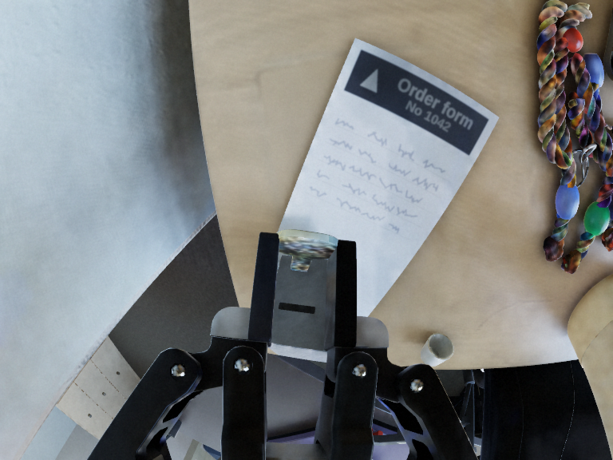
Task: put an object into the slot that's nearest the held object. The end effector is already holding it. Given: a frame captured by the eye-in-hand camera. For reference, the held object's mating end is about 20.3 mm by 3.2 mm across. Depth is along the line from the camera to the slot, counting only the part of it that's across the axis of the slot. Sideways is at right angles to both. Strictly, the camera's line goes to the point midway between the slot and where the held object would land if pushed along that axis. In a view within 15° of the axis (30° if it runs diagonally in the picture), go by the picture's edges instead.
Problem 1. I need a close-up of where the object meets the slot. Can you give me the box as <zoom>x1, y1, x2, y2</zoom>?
<zoom>190, 130, 390, 330</zoom>
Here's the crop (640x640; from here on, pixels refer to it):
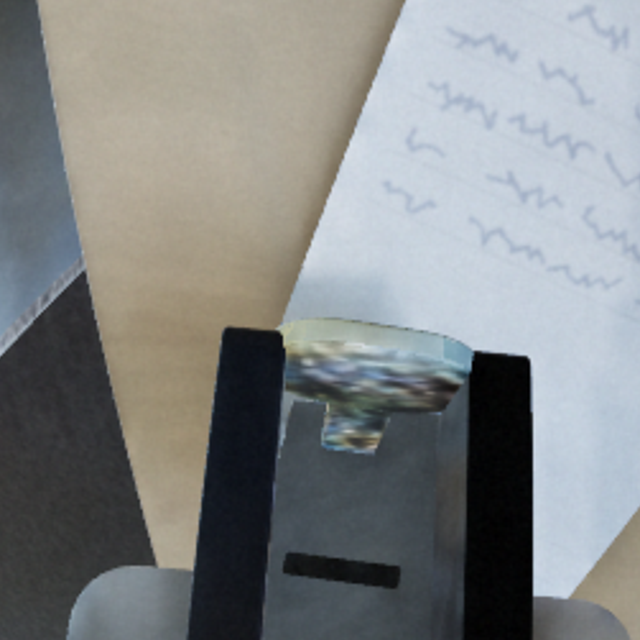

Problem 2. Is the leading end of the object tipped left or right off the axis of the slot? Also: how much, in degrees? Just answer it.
6 deg left

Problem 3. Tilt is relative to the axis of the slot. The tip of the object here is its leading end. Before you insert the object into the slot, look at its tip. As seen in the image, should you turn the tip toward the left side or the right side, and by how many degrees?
The right side, 6 degrees

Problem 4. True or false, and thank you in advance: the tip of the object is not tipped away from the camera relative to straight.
False

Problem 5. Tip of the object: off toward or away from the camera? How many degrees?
Away, 18°

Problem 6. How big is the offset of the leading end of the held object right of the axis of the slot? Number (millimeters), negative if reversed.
9.1

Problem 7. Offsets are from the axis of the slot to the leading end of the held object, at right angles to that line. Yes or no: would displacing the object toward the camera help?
Yes

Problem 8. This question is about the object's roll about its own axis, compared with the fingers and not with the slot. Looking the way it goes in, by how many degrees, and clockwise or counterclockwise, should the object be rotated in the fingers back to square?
It should be rotated 3° counterclockwise back to square.

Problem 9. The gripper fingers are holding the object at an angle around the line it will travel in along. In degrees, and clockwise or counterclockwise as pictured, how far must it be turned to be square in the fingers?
3 degrees, counterclockwise
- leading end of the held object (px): [348, 441]
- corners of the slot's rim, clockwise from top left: [286, 551], [401, 566], [397, 589], [281, 573]
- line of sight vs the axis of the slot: 21 deg
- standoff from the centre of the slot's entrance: 27.1 mm
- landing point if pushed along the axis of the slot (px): [369, 506]
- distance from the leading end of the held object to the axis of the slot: 13.3 mm
